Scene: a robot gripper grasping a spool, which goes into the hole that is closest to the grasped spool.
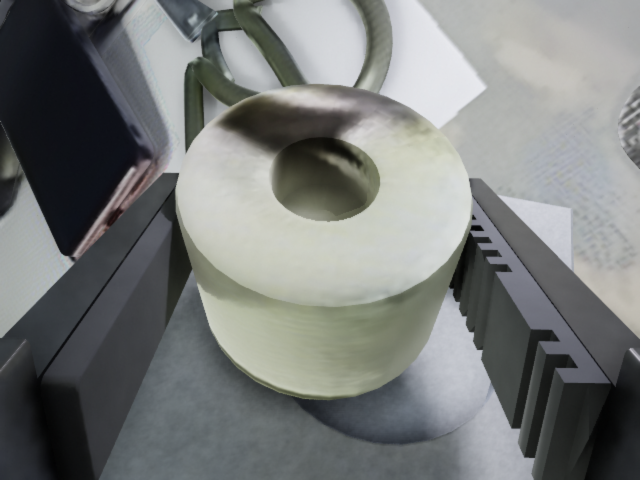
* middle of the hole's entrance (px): (384, 318)
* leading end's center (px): (321, 289)
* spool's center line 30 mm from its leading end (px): (325, 176)
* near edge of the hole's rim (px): (373, 443)
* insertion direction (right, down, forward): [-0.01, 0.57, 0.82]
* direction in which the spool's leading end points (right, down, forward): [-0.02, 0.60, 0.80]
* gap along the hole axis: 6 mm
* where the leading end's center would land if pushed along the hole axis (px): (320, 306)
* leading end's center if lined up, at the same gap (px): (387, 302)
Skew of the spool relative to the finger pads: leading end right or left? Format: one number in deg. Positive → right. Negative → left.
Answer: 0
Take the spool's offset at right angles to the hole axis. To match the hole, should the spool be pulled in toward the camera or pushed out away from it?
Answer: Pulled in
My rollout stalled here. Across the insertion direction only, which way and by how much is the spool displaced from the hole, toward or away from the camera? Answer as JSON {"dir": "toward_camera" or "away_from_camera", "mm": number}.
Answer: {"dir": "away_from_camera", "mm": 1}
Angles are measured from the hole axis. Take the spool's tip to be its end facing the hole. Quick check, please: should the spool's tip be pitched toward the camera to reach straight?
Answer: No
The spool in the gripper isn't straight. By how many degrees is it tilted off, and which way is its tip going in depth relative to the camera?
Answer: 2°, tip toward the camera
